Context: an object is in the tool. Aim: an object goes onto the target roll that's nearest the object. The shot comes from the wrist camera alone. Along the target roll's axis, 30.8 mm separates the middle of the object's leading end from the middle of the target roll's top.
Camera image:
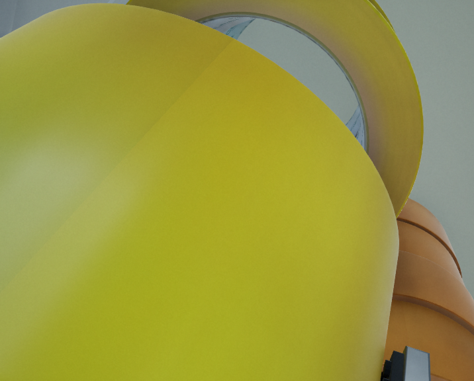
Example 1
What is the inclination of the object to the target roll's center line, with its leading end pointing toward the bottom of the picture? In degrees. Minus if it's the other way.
-21

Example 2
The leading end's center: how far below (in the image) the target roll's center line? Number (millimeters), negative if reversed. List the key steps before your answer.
Leading end at (183, 214), target roll at (241, 146)
Gap along the axis ≈ 30.8 mm
Pushed straight on, it lands at (216, 177)
Its miss has a component of 32.5 px toward the bottom of the picture
Scale that way ≈ 2.6 px/mm
Offset = 32.5 / 2.6 = 12.5 mm
Answer: 12.5

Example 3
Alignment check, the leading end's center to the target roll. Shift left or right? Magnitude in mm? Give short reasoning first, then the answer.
Leading end at (183, 214), target roll at (241, 146)
Gap along the axis ≈ 30.8 mm
Pushed straight on, it lands at (216, 177)
Its miss has a component of 25.9 px left
Scale that way ≈ 2.66 px/mm
Offset = 25.9 / 2.66 = 9.7 mm
Answer: 9.7 mm right

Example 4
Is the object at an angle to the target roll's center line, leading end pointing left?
no
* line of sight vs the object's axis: 59°
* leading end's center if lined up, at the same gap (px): (212, 179)
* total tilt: 23°
